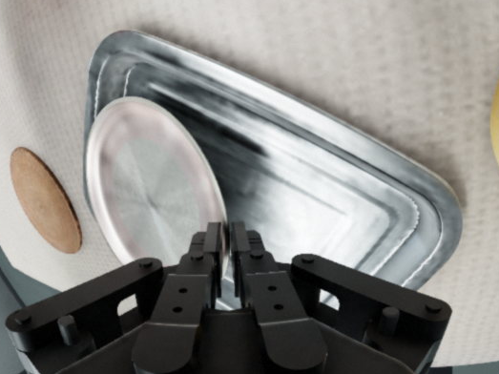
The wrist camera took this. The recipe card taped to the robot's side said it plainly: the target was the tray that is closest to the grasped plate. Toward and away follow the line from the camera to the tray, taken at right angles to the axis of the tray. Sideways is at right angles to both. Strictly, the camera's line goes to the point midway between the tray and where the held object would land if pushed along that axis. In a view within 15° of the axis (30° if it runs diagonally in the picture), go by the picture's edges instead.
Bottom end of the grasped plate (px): [151, 204]
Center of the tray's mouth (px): [223, 223]
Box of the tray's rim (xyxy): [91, 39, 461, 354]
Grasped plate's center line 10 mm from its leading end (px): [139, 209]
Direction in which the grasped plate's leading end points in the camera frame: [0.58, -0.23, 0.78]
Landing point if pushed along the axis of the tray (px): [163, 194]
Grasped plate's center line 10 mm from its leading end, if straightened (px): [141, 211]
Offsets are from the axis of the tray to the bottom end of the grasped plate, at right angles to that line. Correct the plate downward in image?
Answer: Yes
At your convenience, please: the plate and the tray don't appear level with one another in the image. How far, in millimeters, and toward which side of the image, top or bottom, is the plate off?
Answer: Toward the top, 42.2 mm
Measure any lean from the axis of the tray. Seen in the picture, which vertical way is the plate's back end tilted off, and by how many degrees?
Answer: Up, 14°
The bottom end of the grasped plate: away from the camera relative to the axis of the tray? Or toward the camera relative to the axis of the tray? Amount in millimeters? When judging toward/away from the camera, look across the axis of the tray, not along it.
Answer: Away, 21.6 mm
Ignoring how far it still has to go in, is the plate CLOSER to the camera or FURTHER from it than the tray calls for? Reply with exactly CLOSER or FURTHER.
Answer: FURTHER
